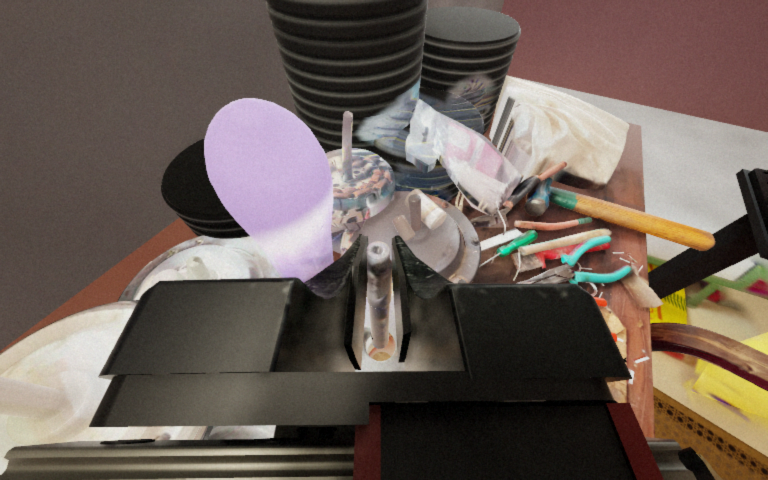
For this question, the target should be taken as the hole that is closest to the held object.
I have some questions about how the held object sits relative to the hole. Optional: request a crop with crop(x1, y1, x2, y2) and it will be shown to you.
crop(340, 290, 440, 390)
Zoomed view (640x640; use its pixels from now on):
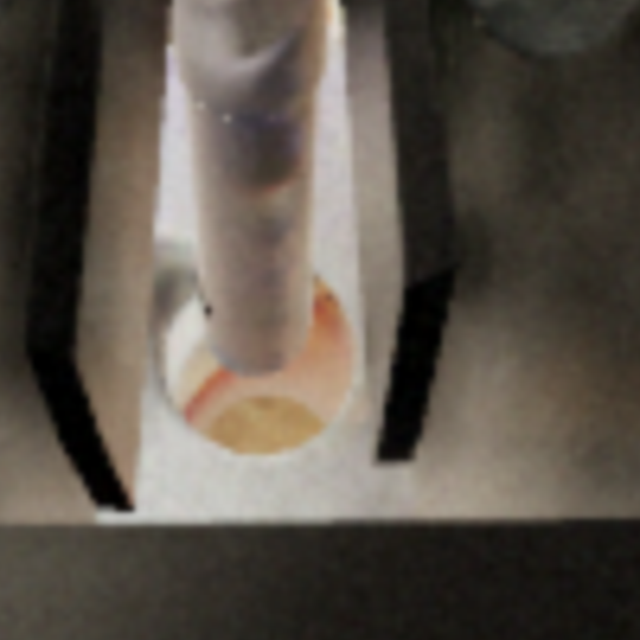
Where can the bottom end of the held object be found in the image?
(256, 324)
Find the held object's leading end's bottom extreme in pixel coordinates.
(256, 378)
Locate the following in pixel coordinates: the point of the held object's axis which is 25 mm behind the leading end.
(255, 241)
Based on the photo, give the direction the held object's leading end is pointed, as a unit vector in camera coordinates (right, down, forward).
[0.00, 0.68, 0.74]
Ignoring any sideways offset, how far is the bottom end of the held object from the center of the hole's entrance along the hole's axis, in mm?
Hard to tell when looking along the axis: roughly 10 to 37 mm. A look from the side would help.
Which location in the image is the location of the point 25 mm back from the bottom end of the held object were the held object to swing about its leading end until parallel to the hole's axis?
(253, 267)
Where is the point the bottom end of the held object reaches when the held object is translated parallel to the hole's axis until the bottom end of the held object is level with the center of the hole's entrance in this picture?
(259, 366)
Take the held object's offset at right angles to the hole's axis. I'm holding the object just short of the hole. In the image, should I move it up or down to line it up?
up
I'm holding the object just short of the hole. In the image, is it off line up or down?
down
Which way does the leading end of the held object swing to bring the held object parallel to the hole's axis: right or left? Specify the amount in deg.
0.4 deg right
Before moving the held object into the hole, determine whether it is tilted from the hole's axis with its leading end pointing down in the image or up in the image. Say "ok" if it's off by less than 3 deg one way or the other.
down
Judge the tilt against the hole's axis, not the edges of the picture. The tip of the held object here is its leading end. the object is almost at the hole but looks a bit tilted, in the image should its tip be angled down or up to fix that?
its tip should be angled up.
